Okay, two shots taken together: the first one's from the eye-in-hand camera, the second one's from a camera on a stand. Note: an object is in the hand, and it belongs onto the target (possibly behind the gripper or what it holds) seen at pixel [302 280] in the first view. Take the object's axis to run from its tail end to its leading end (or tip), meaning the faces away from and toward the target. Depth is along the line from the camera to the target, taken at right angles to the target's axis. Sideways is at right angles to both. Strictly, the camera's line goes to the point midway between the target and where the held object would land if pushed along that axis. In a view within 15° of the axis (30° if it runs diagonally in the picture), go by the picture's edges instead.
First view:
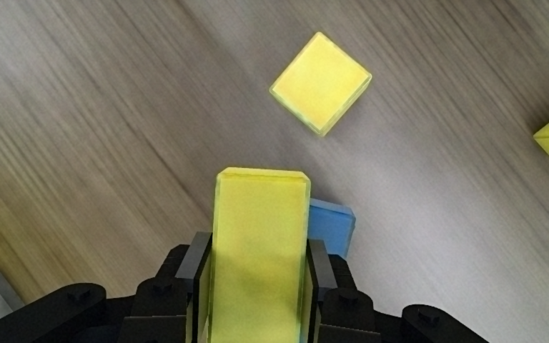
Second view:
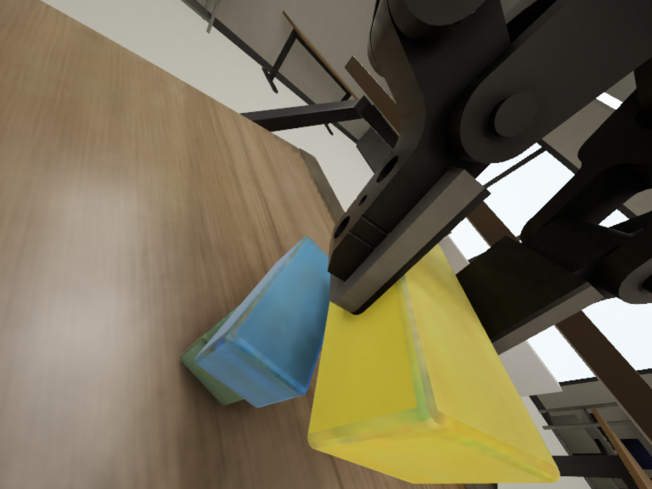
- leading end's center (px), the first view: (259, 251)
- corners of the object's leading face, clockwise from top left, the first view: (225, 166), (304, 171), (292, 333), (215, 329)
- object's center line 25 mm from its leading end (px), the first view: (258, 270)
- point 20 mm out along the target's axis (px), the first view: (298, 296)
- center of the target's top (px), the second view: (307, 292)
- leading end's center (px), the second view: (363, 331)
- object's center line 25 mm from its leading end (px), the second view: (426, 293)
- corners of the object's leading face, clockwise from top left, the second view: (336, 252), (387, 284), (415, 486), (303, 446)
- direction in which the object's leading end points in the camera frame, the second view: [-0.55, 0.63, 0.54]
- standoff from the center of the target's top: 15 mm
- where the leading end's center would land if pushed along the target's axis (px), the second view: (332, 344)
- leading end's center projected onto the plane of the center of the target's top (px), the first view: (265, 243)
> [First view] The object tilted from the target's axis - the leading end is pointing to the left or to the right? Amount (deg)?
left, 8°
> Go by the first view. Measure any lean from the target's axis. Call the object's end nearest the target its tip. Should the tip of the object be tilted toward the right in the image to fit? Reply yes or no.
yes
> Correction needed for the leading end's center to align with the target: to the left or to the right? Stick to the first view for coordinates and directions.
right
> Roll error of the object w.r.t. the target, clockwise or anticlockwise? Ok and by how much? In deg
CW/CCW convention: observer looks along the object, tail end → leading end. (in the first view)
anticlockwise, 9°
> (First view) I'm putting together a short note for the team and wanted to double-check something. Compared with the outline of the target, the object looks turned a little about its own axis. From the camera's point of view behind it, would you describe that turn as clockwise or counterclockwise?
Counterclockwise
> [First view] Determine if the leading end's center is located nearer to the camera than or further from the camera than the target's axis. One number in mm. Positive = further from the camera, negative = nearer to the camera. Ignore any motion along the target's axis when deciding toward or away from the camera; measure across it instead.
-7
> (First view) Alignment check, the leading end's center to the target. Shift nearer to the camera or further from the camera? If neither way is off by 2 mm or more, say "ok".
further
